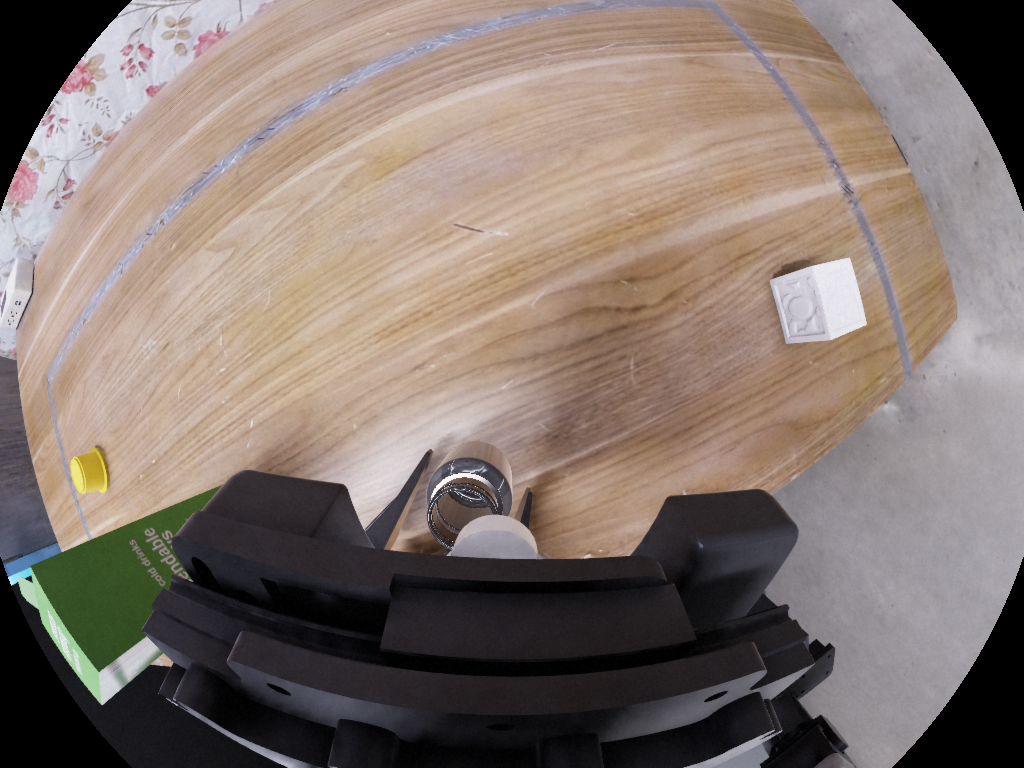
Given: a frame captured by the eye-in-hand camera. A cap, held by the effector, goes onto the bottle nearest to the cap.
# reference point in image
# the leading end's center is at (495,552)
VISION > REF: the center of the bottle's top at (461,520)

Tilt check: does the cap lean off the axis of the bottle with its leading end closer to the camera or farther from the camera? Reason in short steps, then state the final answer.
If it were straight, the cap would be seen about 28° from end-on
It's seen about 24° from end-on
Its back end leans 28 - 24 = 4° closer to the camera, so its leading end points farther from the camera
Final answer: Farther
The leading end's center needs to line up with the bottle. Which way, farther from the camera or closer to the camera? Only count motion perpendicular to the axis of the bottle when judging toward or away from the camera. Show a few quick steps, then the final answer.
Leading end at (495,552), bottle at (461,520)
Gap along the axis ≈ 6.8 mm
Pushed straight on, it lands at (496,546)
Its miss has a component of 18.4 px farther from the camera
Scale that way ≈ 1.9 px/mm
Offset = 18.4 / 1.9 = 9.7 mm
Final answer: Closer
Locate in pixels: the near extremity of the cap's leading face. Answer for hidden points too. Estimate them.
(503,515)
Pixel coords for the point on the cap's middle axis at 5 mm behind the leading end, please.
(495,557)
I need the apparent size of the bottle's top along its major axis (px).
72 px
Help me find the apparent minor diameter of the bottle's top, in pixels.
64 px
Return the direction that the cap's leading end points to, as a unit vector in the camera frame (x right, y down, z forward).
[0.00, 0.04, 1.00]
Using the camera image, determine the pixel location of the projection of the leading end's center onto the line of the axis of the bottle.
(460,526)
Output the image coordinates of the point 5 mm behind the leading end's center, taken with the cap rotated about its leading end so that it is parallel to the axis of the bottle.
(495,558)
